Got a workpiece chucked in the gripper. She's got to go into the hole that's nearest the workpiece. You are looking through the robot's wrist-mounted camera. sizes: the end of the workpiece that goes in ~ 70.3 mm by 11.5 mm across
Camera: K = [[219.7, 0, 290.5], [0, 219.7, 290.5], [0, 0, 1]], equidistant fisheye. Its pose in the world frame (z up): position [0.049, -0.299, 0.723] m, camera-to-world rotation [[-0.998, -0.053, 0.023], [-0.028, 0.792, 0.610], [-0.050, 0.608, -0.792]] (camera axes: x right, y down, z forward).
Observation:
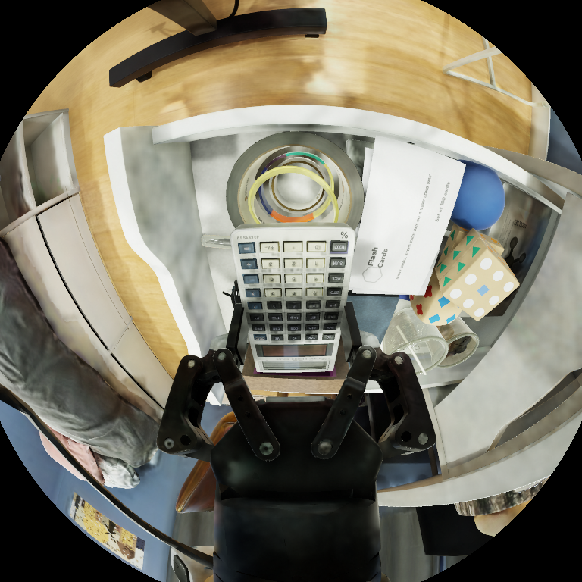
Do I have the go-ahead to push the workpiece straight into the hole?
Not yet. Twist the workpiece 3° clockwise, as seen from its back end. Then guide it straight in.

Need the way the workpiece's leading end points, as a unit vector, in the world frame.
[-0.05, 1.00, 0.03]

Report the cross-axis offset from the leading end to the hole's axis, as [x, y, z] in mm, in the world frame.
[-0.2, 0.0, 0.2]

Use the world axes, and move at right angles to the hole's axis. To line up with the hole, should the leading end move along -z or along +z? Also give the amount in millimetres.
0 mm
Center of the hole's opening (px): [295, 369]
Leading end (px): [294, 367]
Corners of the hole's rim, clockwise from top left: [258, 362], [332, 365], [333, 376], [257, 373]
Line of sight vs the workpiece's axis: 34°
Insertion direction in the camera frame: [0.01, 0.79, 0.61]
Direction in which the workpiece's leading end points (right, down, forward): [0.02, 0.81, 0.58]
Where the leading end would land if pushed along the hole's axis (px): [294, 369]
